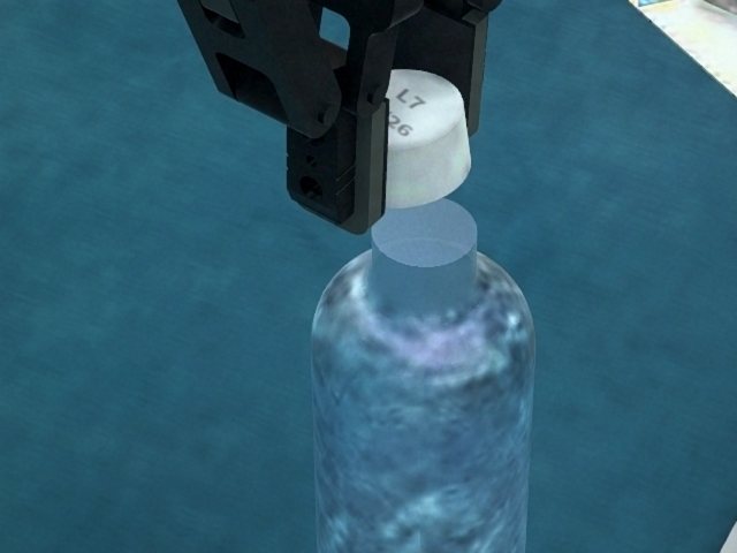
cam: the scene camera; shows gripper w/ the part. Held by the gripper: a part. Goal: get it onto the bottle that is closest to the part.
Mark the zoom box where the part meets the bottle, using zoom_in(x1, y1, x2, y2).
zoom_in(250, 10, 620, 380)
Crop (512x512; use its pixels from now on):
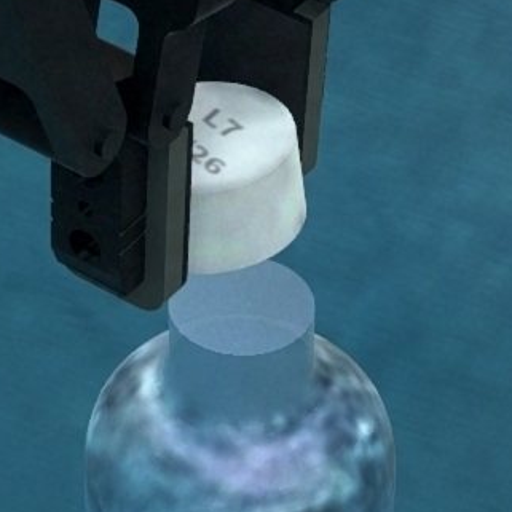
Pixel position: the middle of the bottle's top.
(241, 304)
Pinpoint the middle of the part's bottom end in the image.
(211, 217)
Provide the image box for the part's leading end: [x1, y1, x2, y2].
[115, 163, 306, 275]
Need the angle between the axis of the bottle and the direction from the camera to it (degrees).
47°
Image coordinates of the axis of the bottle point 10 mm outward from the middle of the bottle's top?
(242, 262)
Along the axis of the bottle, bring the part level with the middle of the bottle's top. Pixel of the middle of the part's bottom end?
(208, 357)
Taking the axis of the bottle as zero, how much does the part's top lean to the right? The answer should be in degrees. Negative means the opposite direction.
-6
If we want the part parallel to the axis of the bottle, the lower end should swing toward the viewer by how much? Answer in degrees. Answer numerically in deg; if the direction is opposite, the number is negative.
-5
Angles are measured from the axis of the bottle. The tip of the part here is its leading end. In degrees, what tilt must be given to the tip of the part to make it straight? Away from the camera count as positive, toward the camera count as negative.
+5°
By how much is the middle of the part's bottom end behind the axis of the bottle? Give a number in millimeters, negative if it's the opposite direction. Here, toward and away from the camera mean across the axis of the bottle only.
-14
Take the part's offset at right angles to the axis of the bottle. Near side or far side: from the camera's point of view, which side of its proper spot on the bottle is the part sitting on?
Near side
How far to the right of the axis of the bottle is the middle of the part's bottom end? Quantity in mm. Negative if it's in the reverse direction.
-6
